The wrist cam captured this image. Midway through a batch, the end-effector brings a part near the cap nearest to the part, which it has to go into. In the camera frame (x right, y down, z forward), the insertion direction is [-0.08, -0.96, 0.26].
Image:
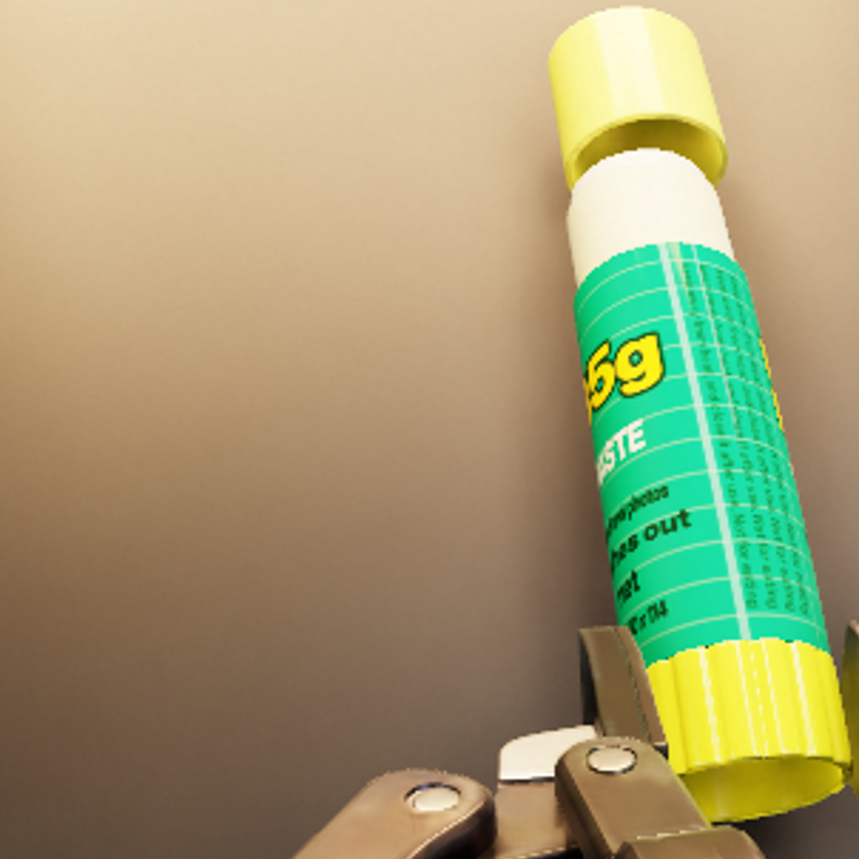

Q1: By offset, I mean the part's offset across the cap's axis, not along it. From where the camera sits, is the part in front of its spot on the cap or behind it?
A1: in front
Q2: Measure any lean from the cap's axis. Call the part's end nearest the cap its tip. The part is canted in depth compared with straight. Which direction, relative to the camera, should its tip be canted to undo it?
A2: Toward the camera
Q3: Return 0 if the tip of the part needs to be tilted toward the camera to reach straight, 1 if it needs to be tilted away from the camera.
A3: 0
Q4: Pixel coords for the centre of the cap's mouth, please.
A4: [647, 168]
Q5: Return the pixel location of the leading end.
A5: [639, 196]
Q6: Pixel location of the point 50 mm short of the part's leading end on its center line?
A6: [685, 424]
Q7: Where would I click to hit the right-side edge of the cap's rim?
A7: [722, 156]
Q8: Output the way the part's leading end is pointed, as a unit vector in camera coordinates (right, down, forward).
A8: [-0.07, -0.94, 0.34]
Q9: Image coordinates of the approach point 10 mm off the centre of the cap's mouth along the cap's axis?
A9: [656, 209]
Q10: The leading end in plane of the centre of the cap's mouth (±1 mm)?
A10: no
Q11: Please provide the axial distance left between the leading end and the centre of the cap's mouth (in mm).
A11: 8.7 mm
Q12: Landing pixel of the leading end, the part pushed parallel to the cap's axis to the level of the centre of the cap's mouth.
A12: [632, 161]
